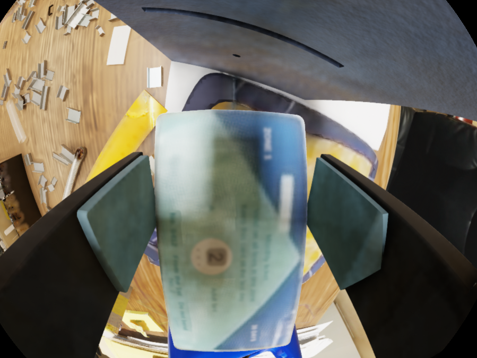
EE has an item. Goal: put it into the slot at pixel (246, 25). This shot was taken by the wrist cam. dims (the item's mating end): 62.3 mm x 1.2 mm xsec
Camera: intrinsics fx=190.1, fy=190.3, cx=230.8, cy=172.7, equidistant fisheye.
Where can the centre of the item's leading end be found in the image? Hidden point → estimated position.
(231, 109)
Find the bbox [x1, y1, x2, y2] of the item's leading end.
[159, 109, 299, 113]
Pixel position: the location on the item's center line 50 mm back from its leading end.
(231, 235)
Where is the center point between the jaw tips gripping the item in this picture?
(232, 190)
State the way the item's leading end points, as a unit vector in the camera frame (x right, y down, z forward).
[0.00, -1.00, 0.02]
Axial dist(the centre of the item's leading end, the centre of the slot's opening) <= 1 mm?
no
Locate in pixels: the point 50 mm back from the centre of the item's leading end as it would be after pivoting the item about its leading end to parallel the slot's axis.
(203, 214)
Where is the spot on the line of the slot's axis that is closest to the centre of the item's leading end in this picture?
(221, 108)
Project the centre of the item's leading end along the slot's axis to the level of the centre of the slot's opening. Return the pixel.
(248, 50)
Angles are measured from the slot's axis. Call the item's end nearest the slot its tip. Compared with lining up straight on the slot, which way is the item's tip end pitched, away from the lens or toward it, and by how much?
Away from the lens, 22°
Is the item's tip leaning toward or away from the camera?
It's leaning away from the camera.
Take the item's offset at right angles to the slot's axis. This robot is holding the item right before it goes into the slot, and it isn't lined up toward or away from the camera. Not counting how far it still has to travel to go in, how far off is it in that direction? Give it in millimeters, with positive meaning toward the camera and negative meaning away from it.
-24 mm
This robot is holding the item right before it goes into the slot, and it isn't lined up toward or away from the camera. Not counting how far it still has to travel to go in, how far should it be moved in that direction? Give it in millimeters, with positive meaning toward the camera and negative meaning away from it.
+24 mm
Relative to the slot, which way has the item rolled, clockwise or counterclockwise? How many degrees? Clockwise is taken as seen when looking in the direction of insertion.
counterclockwise, 3 deg
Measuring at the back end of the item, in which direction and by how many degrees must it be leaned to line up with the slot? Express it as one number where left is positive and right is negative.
+15°
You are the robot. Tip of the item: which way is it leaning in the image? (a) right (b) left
b
